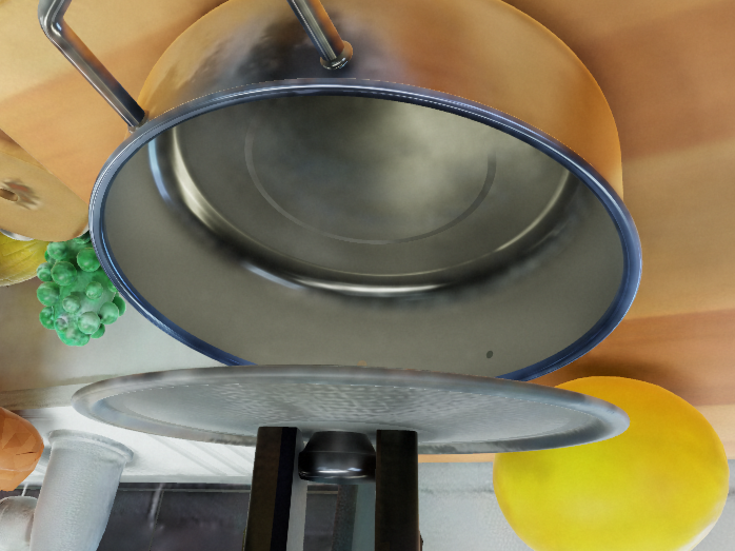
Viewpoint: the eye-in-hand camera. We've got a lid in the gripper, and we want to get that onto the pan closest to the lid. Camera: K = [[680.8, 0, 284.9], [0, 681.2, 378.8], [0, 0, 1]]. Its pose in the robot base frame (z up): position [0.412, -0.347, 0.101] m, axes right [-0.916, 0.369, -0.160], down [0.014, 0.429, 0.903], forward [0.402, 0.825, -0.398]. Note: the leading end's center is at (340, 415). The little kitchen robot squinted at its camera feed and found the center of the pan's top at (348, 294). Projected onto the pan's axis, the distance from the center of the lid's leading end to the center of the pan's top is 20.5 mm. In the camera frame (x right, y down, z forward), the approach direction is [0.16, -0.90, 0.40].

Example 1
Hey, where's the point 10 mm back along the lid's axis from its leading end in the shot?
(339, 467)

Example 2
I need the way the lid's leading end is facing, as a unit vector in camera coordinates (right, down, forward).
[0.05, -0.98, 0.19]

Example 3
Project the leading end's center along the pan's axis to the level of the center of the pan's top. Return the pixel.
(353, 322)

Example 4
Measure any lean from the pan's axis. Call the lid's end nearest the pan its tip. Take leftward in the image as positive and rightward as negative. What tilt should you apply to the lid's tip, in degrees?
-6°

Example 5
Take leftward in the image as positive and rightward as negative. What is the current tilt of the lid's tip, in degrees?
6°

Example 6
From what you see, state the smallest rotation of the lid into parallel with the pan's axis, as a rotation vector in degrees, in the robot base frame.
[14, 1, 0]

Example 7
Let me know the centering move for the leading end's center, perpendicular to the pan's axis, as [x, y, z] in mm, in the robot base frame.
[-2.0, -10.2, 0.0]

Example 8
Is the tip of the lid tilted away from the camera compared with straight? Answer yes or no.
no

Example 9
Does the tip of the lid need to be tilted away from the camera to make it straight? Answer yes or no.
yes

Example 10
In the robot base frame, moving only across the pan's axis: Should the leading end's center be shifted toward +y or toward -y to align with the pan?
-y

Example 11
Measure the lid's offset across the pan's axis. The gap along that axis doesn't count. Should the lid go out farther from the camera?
No

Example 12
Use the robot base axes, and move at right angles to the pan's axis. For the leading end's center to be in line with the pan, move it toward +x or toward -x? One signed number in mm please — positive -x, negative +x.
2
